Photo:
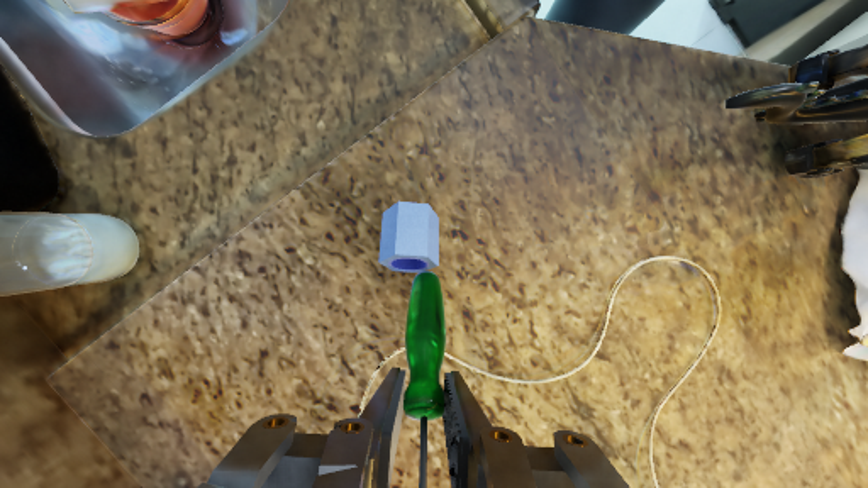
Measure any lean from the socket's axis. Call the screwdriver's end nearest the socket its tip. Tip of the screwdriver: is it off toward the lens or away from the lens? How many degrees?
Away from the lens, 27.0°
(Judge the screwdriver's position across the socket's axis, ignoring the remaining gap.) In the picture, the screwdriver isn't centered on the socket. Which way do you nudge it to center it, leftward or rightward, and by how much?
Leftward, 12.3 mm
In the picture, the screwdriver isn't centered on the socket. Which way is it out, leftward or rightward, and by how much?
Rightward, 12.3 mm
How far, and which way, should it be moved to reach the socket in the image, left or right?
12.3 mm left
